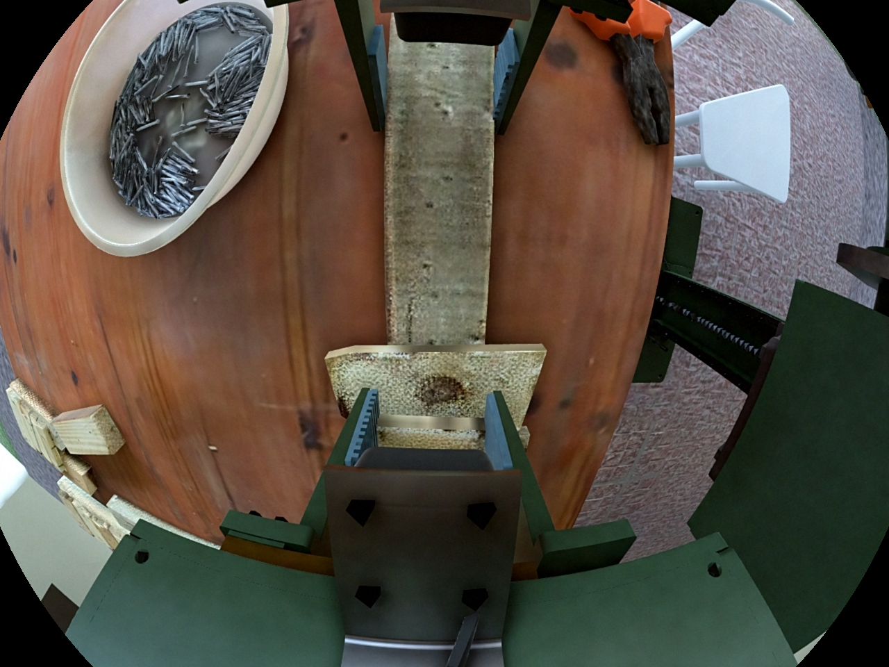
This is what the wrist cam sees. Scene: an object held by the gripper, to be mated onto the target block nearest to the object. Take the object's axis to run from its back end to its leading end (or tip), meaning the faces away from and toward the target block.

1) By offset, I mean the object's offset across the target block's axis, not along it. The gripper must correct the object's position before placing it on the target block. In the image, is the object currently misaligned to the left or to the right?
To the left
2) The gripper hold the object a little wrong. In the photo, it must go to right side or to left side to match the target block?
Right side
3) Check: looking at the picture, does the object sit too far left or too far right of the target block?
Too far left
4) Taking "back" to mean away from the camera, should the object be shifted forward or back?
forward
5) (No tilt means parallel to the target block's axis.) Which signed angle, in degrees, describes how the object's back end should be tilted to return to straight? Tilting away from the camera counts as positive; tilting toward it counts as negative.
-5°
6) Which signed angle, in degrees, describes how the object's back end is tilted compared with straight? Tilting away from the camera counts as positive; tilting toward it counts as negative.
+5°
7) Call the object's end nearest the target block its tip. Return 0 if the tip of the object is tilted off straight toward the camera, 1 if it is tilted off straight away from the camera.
0
